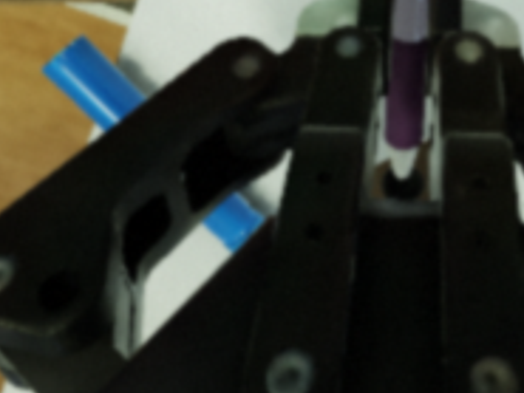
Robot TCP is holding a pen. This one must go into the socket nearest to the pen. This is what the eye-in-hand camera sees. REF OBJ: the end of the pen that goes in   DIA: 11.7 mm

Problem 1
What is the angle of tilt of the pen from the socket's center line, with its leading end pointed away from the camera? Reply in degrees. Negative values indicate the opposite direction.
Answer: -12
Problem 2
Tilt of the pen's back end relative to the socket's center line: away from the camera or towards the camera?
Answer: Away
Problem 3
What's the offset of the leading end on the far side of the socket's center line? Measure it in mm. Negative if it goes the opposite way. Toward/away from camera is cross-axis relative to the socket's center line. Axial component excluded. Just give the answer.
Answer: -5.2
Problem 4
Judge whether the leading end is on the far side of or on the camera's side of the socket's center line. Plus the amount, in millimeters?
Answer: Camera's side, 5.2 mm
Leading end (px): [401, 173]
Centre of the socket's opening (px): [402, 183]
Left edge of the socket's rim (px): [383, 183]
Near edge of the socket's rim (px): [401, 202]
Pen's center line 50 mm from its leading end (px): [408, 39]
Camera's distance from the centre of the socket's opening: 24.1 cm
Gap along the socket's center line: 15.1 mm
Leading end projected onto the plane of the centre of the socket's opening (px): [400, 199]
